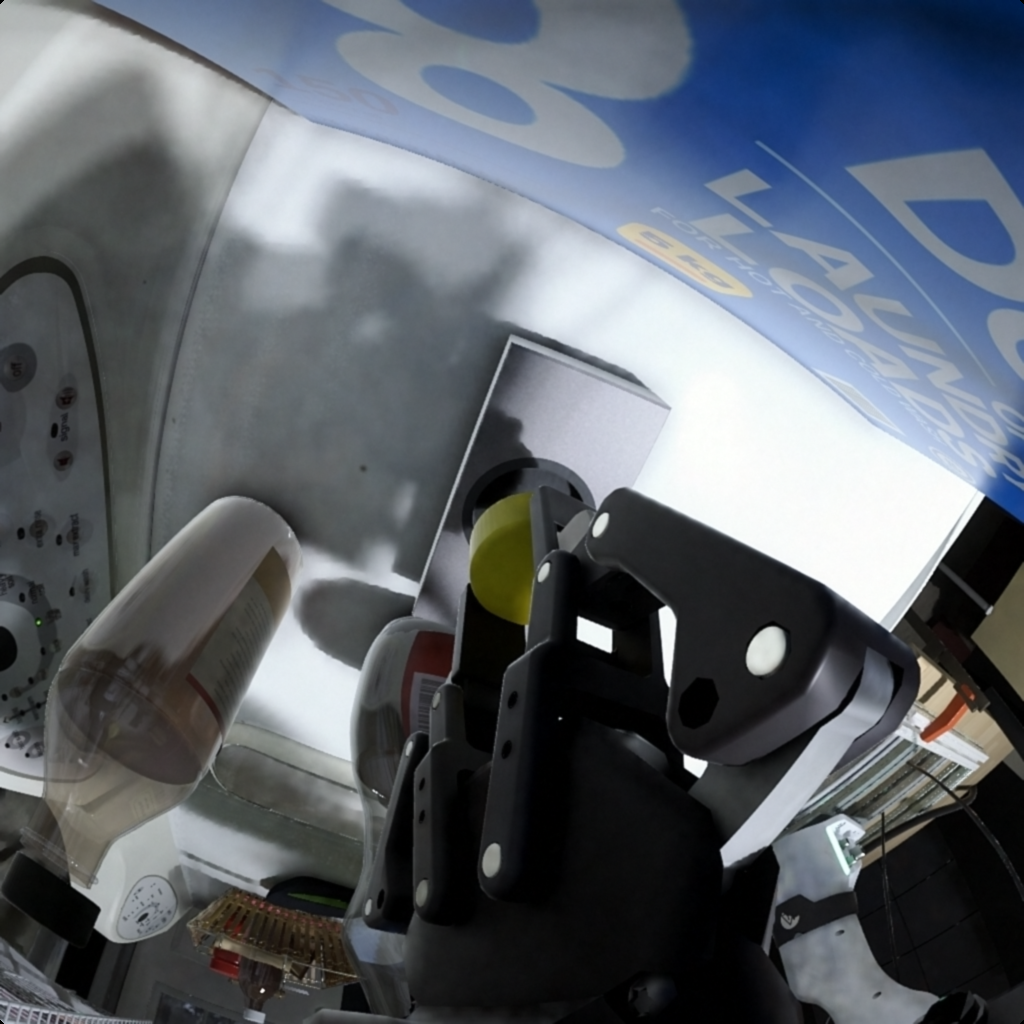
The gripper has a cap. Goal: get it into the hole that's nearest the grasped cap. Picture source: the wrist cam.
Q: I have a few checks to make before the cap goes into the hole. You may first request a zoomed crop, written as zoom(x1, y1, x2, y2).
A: zoom(400, 350, 690, 640)
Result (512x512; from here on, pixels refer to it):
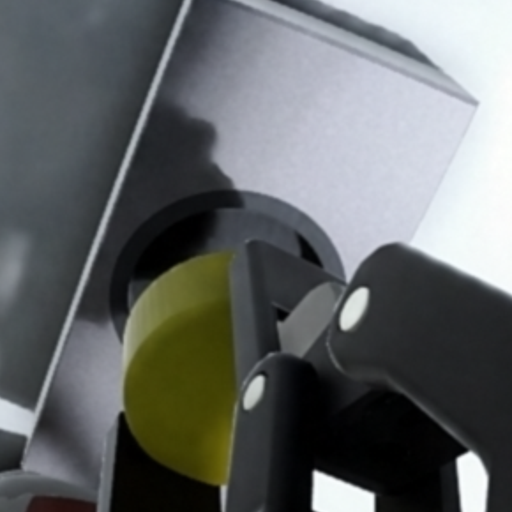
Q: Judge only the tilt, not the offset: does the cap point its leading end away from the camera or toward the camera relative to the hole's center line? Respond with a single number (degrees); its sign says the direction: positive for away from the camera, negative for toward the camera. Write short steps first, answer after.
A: If it were straight, the cap would be seen about 31° from end-on
It's seen about 33° from end-on
Its back end leans 33 - 31 = 2° away from the camera, so its leading end points toward the camera
Final answer: -2
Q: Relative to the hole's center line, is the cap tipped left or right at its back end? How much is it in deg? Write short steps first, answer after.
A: Leading end at (231, 347)
10 mm back along its center line: (235, 378)
If it were straight, that would be at (234, 376)
The difference has a component of 1.1 px right
At about 5.75 px/mm, that's 1.1 / 5.75 = 0.2 mm
Its back end leans asin(0.2 / 10) = 1° that way, so its leading end points left
Final answer: Right, 1°
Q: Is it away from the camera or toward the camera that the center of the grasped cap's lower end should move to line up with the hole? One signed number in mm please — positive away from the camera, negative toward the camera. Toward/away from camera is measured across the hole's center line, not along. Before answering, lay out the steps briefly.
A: Leading end at (231, 347), hole at (228, 301)
Gap along the axis ≈ 29.6 mm
Pushed straight in, it lands at (225, 275)
Its miss has a component of 26.9 px toward the camera
Scale that way ≈ 4.13 px/mm
Offset = 26.9 / 4.13 = 6.5 mm
Final answer: 6.5
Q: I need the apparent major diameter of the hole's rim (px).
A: 200 px
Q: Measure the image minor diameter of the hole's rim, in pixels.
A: 176 px
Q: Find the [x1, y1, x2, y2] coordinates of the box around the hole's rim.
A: [128, 208, 327, 385]
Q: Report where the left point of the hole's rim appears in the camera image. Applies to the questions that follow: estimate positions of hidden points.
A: (128, 310)
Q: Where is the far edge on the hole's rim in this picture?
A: (236, 385)
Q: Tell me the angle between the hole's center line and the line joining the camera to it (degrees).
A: 28°
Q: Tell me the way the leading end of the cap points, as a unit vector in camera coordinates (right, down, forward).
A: [-0.03, -0.49, 0.87]
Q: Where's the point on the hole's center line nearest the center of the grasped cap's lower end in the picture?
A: (235, 376)
